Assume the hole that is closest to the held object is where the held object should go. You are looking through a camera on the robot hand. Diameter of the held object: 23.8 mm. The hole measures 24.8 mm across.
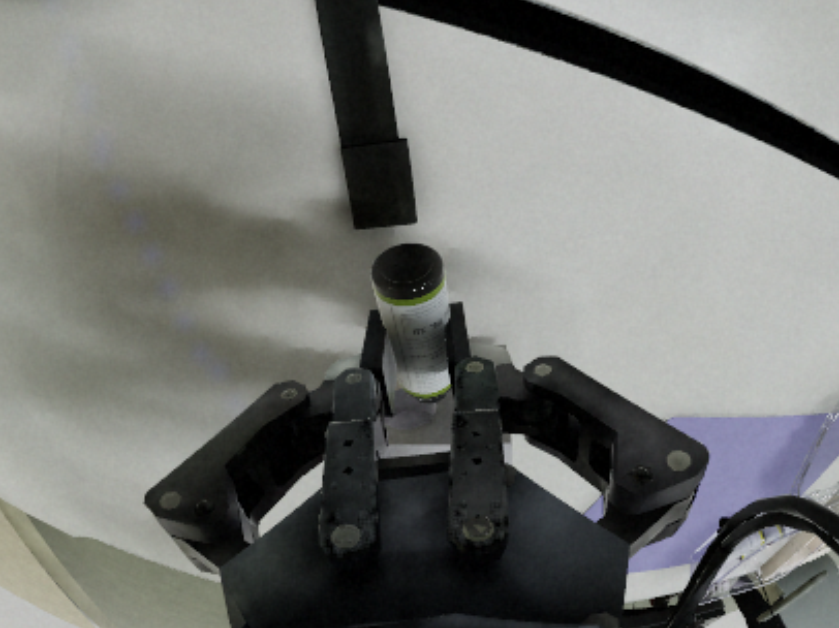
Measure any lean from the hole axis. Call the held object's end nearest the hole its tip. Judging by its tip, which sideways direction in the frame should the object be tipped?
Left
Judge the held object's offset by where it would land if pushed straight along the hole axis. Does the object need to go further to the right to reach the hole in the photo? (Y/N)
N
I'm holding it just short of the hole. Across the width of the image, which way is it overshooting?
To the right.
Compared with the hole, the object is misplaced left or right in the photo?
Right
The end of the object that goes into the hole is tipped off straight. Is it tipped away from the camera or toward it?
away
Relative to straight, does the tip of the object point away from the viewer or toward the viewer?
away
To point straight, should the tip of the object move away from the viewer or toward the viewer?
toward
